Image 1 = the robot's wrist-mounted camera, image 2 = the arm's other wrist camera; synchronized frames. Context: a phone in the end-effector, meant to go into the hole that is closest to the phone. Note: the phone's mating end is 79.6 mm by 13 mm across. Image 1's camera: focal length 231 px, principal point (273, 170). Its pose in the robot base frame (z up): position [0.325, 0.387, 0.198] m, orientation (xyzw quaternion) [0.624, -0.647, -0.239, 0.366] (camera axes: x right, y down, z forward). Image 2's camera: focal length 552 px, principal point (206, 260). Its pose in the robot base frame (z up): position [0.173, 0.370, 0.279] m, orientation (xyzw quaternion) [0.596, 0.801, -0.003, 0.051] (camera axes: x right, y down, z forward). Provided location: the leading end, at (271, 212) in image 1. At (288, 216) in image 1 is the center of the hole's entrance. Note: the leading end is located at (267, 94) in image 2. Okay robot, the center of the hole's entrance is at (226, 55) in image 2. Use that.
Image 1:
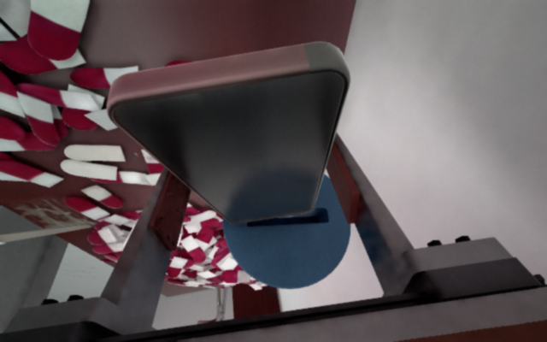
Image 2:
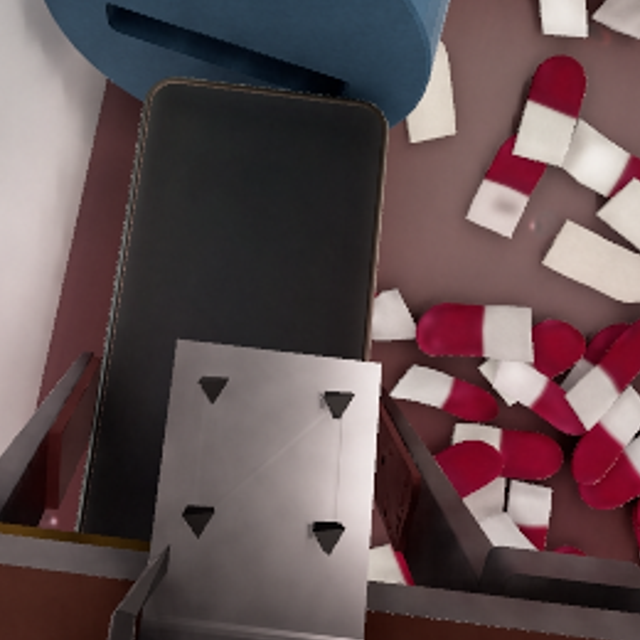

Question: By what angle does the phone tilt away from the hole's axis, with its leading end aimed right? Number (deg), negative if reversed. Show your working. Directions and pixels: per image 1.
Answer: Leading end at (271, 212)
50 mm back along its center line: (265, 195)
If it were straight, that would be at (276, 196)
The difference has a component of 11.1 px left
At about 1.31 px/mm, that's 11.1 / 1.31 = 8.5 mm
Its back end leans asin(8.5 / 50) = 10° that way, so its leading end points right
Answer: 10

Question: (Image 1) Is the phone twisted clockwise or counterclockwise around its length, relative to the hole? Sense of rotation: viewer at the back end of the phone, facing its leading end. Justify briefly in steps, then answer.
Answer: Across its leading end, its midline runs from (235, 218) to (307, 207)
Matched to the hole, that would run from (235, 215) to (307, 209)
So it's rolled about 4° counterclockwise
Answer: counterclockwise

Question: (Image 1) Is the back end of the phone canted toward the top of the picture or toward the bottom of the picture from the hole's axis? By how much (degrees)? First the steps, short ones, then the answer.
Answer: Leading end at (271, 212)
50 mm back along its center line: (265, 195)
If it were straight, that would be at (276, 196)
The difference has a component of 0.8 px toward the top of the picture
At about 1.26 px/mm, that's 0.8 / 1.26 = 0.6 mm
Its back end leans asin(0.6 / 50) = 1° that way, so its leading end points toward the bottom of the picture
Answer: 1° up

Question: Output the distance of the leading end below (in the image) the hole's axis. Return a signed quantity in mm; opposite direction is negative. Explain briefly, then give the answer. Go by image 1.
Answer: Leading end at (271, 212), hole at (288, 216)
Gap along the axis ≈ 6.5 mm
Pushed straight in, it lands at (270, 214)
Its miss has a component of 2.4 px toward the top of the picture
Scale that way ≈ 1.01 px/mm
Offset = 2.4 / 1.01 = 2.4 mm
Answer: -2.4
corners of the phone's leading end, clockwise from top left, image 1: (235, 211), (305, 200), (308, 213), (236, 224)
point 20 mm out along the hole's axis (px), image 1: (291, 211)
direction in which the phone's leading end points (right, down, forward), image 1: [0.08, 0.42, 0.90]
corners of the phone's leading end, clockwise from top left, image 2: (163, 71), (377, 99), (366, 115), (165, 89)
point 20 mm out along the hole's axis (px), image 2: (208, 109)
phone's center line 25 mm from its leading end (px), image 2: (259, 165)
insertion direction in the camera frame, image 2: [0.30, -0.94, 0.19]
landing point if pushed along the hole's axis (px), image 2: (273, 77)

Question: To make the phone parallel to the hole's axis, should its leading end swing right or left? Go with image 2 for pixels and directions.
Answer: right

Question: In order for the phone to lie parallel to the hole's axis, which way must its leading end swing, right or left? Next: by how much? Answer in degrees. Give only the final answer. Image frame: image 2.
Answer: 10° right
